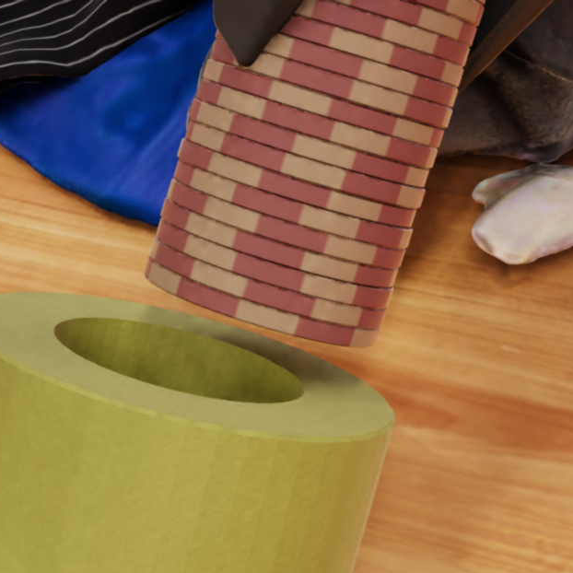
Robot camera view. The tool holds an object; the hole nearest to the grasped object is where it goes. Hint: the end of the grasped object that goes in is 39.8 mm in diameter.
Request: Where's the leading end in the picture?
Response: [259, 308]
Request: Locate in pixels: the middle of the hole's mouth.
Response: [179, 358]
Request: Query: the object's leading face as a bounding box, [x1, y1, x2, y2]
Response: [143, 271, 374, 348]
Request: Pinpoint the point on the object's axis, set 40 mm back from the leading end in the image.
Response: [332, 71]
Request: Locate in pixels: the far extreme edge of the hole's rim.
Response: [188, 331]
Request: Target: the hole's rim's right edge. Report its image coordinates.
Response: [305, 390]
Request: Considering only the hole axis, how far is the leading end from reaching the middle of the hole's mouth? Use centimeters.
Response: 0.90 cm
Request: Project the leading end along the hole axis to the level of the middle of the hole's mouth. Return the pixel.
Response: [245, 361]
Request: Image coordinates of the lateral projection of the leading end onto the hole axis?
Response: [192, 304]
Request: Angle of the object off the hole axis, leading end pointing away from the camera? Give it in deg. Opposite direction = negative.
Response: -4
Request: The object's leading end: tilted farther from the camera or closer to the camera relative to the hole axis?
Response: closer
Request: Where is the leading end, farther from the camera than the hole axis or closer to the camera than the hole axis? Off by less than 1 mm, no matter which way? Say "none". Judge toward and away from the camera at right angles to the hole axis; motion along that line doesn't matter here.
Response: farther
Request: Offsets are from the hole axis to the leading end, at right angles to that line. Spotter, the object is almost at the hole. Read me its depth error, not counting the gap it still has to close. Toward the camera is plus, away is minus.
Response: -9.6 mm
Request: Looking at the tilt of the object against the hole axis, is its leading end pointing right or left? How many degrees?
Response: left, 3 degrees
